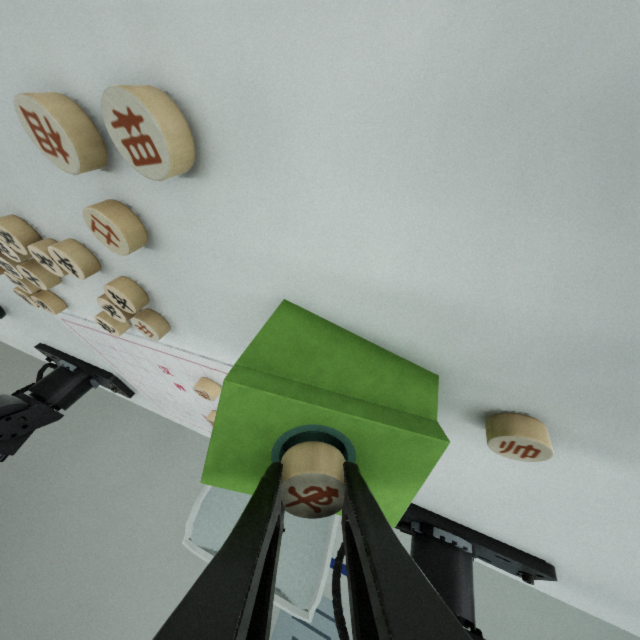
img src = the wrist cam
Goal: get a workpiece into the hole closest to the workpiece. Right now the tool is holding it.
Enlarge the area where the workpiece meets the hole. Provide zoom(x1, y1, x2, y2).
zoom(280, 390, 390, 500)
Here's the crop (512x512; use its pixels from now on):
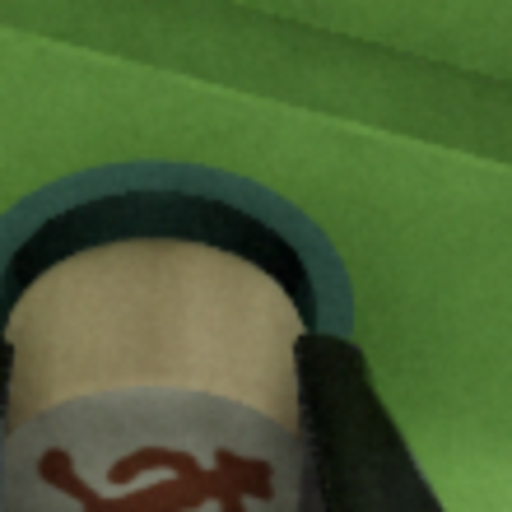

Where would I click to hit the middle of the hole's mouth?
(156, 318)

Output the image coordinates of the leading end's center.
(155, 339)

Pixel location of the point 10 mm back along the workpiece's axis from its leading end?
(152, 466)

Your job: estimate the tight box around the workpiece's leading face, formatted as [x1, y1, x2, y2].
[5, 231, 305, 437]

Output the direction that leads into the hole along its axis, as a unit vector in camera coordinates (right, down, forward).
[0.01, -0.33, 0.94]

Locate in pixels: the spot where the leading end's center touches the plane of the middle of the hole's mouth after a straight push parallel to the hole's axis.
(156, 310)

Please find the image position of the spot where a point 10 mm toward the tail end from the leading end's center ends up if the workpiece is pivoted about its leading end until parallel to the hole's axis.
(150, 460)

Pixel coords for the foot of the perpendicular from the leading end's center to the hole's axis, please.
(155, 348)

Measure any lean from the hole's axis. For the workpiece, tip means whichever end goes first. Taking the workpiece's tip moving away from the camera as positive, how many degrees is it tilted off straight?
-4°

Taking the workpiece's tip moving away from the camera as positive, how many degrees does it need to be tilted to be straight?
4°

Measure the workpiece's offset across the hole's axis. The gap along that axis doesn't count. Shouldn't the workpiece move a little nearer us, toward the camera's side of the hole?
No
